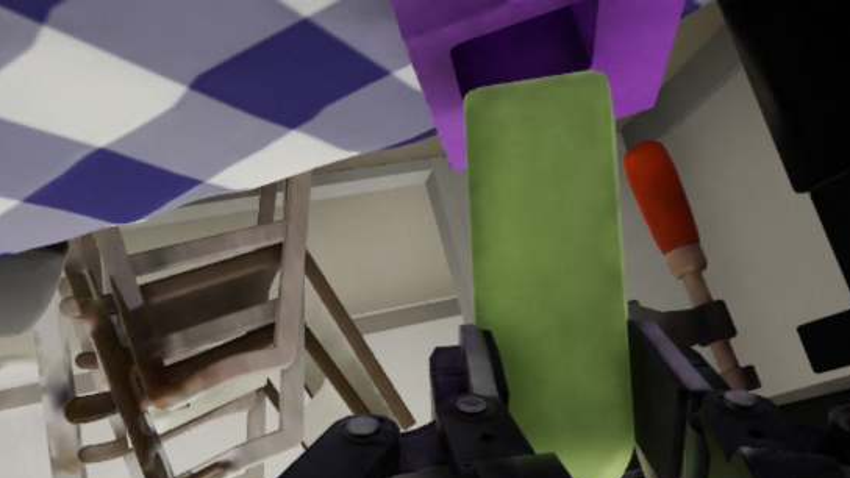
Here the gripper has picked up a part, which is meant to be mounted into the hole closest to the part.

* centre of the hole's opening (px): (525, 59)
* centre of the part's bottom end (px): (541, 96)
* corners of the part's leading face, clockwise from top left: (462, 86), (604, 64), (612, 105), (491, 123)
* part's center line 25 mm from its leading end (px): (547, 200)
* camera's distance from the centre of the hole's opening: 19.0 cm
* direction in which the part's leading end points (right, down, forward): [-0.04, -1.00, 0.09]
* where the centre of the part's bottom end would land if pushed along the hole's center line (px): (527, 54)
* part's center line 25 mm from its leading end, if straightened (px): (573, 192)

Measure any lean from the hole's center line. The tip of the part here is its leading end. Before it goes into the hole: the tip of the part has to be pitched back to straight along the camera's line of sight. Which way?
Away from the lens

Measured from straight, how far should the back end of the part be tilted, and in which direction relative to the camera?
6.1°, toward the camera

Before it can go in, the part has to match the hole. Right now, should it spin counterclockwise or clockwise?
clockwise

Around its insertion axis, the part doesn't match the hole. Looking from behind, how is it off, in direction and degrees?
Counter-clockwise by 8.7°

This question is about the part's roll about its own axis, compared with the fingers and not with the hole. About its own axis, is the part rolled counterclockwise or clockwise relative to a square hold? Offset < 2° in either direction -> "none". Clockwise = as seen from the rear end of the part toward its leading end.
counterclockwise

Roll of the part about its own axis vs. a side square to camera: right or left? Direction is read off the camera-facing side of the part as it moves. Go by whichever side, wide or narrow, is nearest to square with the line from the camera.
left

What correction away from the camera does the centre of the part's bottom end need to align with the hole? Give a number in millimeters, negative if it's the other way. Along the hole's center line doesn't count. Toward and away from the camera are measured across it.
1.8
